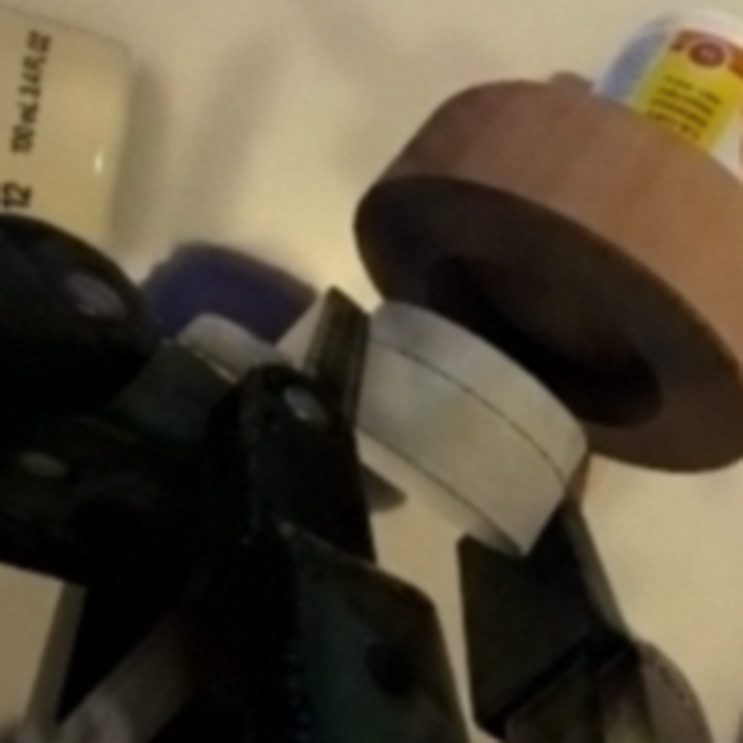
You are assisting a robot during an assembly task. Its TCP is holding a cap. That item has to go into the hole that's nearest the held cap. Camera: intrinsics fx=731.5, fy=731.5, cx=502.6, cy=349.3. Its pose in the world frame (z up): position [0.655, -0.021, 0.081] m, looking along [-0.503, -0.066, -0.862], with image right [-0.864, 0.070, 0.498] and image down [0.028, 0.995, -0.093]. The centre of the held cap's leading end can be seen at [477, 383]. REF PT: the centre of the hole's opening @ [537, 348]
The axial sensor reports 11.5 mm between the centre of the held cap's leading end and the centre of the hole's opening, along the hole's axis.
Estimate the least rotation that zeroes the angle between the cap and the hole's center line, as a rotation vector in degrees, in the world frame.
[3, -3, 0]
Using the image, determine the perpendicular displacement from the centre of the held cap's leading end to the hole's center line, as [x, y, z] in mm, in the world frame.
[-4.3, 3.7, -0.9]
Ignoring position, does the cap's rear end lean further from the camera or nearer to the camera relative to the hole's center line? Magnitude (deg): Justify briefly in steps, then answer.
If it were straight, the cap would be seen about 71° from end-on
It's seen about 75° from end-on
Its rear end leans 75 - 71 = 4° further from the camera, so its leading end points nearer to the camera
So: Further, 4°
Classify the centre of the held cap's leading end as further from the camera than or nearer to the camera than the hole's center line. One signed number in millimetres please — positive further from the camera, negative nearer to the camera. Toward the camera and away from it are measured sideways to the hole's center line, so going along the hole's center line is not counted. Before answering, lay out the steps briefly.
Leading end at [477, 383], hole at [537, 348]
Gap along the axis ≈ 11.5 mm
Pushed straight in, it lands at [516, 325]
Its miss has a component of 7.6 px nearer to the camera
Scale that way ≈ 2.57 px/mm
Offset = 7.6 / 2.57 = 3.0 mm
So: -3.0
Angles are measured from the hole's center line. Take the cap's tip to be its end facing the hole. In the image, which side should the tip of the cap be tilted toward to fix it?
Left
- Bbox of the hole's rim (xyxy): [424, 254, 662, 427]
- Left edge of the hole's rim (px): [425, 276]
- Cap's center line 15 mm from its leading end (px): [420, 465]
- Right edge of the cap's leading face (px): [581, 454]
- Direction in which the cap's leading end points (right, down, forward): [0.54, -0.78, 0.31]
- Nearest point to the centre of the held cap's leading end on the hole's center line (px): [501, 406]
